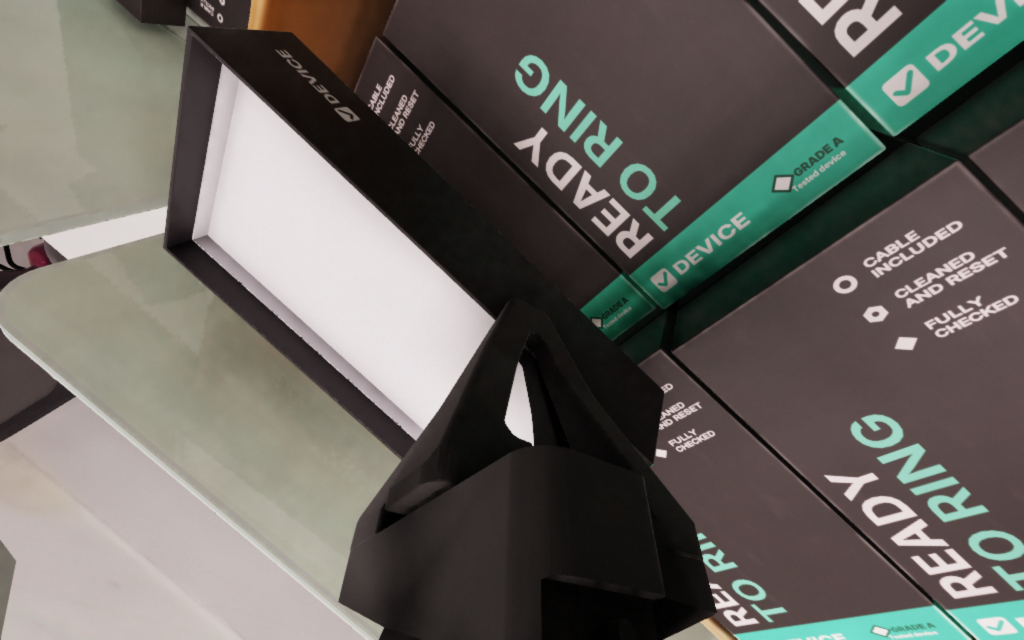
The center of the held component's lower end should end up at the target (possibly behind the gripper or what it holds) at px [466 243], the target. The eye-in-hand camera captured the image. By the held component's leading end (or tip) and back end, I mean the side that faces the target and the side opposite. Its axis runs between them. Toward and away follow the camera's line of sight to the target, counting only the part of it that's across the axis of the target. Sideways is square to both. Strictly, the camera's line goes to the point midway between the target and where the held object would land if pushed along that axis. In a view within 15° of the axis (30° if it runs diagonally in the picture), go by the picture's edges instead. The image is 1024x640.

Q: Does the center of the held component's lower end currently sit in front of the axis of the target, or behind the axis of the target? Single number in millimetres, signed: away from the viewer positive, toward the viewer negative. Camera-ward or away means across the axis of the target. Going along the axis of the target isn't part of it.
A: -12
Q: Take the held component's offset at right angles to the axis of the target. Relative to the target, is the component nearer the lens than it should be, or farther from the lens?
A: Nearer
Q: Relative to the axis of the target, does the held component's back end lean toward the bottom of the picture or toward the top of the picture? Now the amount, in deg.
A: 1° down
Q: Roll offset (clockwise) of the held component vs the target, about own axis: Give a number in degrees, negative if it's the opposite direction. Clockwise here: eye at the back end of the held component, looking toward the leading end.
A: +1
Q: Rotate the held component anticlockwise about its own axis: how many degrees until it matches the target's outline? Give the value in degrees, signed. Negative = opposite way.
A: +1
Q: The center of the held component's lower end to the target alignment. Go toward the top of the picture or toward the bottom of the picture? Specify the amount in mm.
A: 10 mm up
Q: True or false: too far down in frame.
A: True
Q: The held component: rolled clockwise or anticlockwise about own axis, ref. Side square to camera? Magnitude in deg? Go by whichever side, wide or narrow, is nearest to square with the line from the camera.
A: 9° anticlockwise
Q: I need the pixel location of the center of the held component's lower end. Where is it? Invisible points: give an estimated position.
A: [426, 295]
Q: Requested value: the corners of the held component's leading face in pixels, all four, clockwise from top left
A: [291, 30], [665, 391], [517, 473], [240, 221]
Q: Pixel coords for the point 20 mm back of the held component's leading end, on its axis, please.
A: [400, 317]
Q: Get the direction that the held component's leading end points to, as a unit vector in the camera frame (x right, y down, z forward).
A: [0.38, -0.49, 0.79]
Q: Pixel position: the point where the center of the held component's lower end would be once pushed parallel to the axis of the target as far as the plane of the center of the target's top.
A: [489, 247]
